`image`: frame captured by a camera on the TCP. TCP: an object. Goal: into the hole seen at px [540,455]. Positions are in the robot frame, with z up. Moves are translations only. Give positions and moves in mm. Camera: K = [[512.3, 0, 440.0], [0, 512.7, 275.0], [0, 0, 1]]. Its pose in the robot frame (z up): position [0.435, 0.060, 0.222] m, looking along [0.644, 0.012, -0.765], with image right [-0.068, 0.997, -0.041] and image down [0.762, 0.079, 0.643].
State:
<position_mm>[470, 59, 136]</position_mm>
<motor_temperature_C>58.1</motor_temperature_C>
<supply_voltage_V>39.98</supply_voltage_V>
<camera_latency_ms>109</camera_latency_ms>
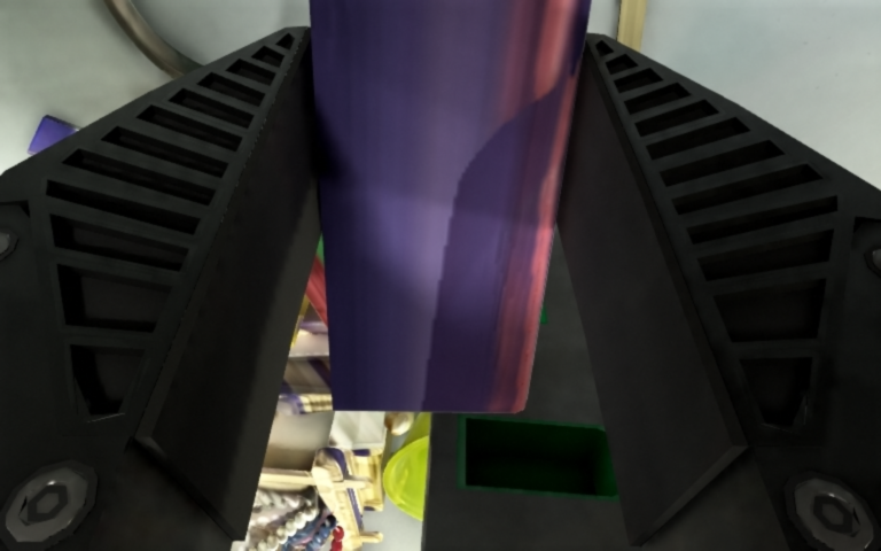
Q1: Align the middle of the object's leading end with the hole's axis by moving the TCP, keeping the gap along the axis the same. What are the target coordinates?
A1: [470, 93, 130]
